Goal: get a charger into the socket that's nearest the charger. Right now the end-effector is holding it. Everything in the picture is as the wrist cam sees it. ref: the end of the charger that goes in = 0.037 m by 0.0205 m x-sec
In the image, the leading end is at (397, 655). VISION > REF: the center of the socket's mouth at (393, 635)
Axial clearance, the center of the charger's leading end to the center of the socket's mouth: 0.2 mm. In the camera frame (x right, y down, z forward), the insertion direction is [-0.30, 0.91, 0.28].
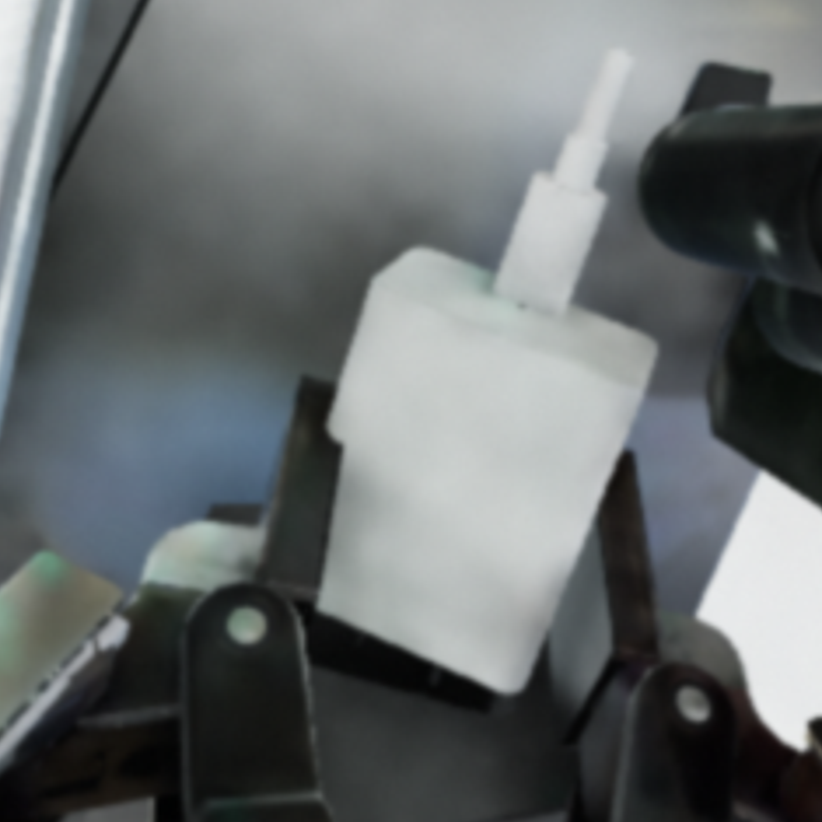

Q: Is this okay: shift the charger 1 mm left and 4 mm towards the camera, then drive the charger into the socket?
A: Not yet. That move goes the wrong way. Turn the charger 11 degrees counterclockwise, as seen from its tail end. Shift the charger 1 mm left and 4 mm away from the camera. Then push it straight in.
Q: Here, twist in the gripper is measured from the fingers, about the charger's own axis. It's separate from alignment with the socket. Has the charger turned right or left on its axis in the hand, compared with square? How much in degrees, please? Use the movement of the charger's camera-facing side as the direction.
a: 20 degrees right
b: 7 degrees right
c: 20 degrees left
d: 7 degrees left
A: c
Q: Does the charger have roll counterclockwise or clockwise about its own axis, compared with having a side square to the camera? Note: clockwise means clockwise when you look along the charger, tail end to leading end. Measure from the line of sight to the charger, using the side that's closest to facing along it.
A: clockwise
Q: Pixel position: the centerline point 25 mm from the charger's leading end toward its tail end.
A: (448, 510)
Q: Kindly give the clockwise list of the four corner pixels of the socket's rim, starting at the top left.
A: (286, 557), (518, 624), (512, 722), (250, 647)
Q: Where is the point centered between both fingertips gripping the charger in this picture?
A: (452, 449)
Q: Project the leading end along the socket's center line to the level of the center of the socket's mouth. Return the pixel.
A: (397, 656)
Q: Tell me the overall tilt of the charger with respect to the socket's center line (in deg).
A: 1
